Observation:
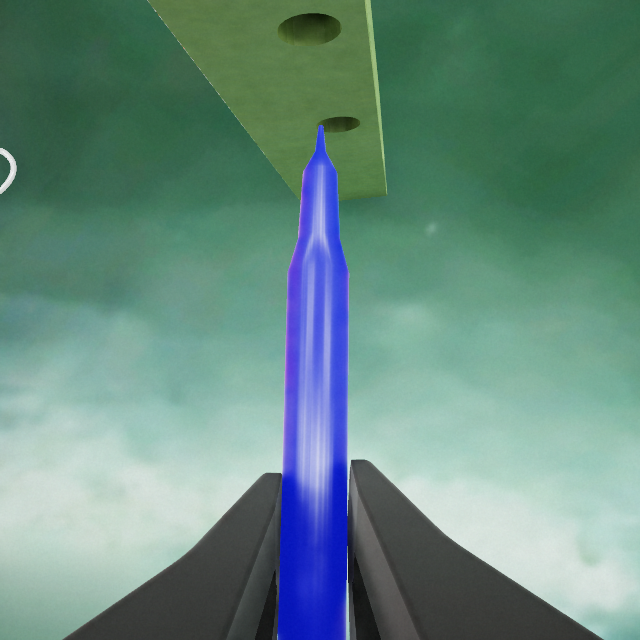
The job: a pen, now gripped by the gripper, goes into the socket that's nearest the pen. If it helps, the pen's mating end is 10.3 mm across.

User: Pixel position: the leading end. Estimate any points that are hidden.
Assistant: (320, 126)
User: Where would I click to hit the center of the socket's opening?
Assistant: (309, 30)
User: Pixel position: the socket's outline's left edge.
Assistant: (276, 33)
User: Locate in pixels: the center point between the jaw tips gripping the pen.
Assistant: (315, 500)
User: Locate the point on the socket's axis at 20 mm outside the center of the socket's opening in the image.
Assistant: (317, 138)
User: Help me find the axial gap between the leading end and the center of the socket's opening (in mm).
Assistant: 19
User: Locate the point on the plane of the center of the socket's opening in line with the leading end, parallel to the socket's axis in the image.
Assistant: (313, 22)
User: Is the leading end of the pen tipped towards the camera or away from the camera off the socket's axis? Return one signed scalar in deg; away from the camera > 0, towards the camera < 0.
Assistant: 10
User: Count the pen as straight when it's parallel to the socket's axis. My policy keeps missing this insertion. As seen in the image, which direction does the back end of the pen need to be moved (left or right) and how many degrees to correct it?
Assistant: Right, 5 degrees
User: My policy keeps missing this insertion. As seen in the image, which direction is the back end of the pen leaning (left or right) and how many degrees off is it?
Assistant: Left, 5 degrees
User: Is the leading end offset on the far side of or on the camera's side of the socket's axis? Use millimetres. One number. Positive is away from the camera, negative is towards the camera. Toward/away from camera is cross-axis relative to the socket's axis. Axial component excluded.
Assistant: -3
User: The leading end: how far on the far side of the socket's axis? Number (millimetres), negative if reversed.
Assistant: -3
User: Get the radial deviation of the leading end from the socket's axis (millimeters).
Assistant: 3
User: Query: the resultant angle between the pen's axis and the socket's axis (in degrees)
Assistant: 11
